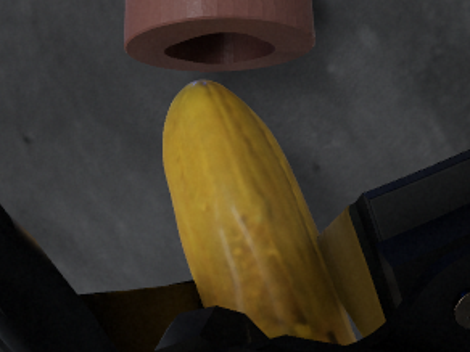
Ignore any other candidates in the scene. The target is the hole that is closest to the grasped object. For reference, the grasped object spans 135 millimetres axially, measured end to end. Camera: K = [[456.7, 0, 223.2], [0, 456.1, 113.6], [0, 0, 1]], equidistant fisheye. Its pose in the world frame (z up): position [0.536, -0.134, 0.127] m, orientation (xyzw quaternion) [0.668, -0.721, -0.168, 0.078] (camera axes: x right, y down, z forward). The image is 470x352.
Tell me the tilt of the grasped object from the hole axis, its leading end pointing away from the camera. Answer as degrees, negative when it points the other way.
8.2
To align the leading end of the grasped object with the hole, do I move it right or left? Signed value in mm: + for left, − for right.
-9.1
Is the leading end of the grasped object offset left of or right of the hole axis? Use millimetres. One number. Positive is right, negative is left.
-9.1
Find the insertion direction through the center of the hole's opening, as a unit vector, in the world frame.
[0.88, 0.00, -0.47]
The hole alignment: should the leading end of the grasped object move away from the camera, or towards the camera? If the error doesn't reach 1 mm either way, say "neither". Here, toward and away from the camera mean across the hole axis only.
away
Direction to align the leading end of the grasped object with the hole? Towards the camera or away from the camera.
away
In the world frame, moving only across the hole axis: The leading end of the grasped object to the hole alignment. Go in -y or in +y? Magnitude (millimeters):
-y, 8.2 mm
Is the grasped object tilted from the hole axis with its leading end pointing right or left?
left
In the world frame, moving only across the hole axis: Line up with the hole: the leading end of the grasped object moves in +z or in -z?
-z
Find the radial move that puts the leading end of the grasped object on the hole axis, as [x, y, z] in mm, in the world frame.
[-2.7, -8.2, -5.1]
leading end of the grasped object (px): [191, 83]
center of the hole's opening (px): [219, 50]
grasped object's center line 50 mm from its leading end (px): [252, 241]
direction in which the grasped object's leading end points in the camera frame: [-0.36, -0.90, 0.25]
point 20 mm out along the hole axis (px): [222, 112]
